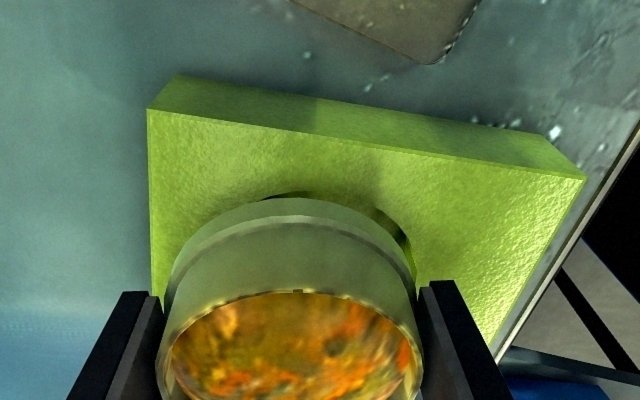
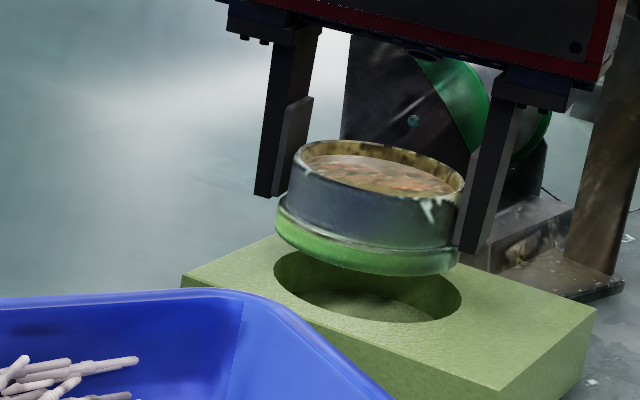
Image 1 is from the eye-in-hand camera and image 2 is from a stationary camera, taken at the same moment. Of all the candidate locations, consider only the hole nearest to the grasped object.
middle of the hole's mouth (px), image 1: (309, 282)
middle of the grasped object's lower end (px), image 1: (292, 296)
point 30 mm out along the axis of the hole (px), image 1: (310, 354)
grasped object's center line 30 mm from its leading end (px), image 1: (292, 381)
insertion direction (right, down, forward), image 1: [-0.03, -0.54, 0.84]
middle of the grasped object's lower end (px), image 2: (366, 241)
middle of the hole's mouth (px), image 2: (367, 283)
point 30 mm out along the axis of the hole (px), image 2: (380, 211)
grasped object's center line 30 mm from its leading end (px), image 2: (380, 170)
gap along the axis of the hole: 14 mm
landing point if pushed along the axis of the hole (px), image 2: (360, 274)
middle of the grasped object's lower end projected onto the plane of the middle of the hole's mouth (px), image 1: (293, 266)

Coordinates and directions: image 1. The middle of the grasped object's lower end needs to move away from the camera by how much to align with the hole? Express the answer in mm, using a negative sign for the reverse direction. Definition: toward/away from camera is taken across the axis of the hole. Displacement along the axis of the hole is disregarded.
+7

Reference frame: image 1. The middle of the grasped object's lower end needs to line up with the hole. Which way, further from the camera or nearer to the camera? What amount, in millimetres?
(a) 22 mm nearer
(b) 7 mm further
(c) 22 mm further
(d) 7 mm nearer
b

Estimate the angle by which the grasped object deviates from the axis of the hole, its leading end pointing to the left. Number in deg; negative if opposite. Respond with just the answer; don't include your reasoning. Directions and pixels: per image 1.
+1

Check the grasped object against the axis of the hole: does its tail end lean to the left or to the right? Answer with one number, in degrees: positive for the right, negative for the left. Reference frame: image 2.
+1
